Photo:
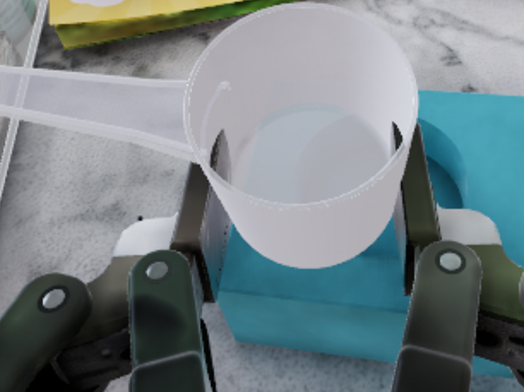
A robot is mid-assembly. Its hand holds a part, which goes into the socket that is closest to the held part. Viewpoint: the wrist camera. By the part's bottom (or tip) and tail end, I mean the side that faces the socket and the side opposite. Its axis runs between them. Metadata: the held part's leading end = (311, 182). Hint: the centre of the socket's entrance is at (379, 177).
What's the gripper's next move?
Tilt the part's tail end 2 deg to the left and 13 deg away from the viewer, pivoting on its bottom. Shift the part 18 mm to the right and 10 mm away from the viewer. Then slide it straight in.
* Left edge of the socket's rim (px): (293, 186)
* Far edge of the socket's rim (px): (369, 110)
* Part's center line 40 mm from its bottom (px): (302, 113)
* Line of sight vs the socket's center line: 34 deg
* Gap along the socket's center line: 16 mm
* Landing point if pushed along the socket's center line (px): (317, 215)
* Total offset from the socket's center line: 21 mm
